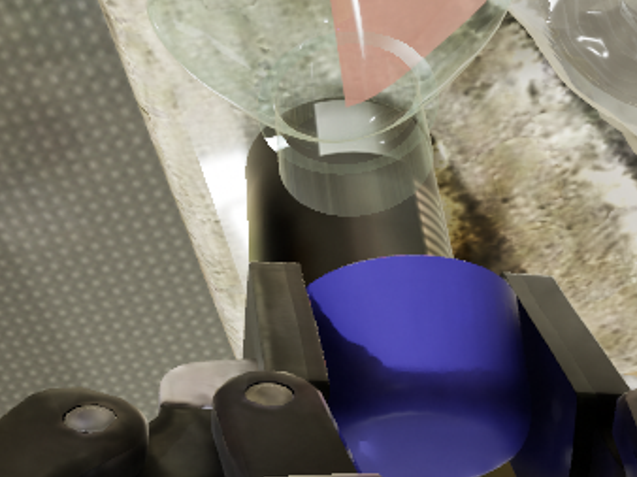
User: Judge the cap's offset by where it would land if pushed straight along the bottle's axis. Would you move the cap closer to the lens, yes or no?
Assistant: No
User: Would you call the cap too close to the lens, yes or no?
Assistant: Yes
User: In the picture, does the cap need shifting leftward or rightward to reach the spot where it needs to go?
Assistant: It needs shifting leftward.
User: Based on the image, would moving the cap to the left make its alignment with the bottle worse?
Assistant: No
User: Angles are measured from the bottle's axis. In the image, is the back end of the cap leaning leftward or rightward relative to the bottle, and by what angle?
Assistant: Leftward, 3.6°
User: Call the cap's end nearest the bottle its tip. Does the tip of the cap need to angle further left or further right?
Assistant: Further left
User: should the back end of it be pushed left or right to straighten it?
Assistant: right
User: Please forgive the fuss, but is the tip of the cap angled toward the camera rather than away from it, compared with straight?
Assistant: Yes
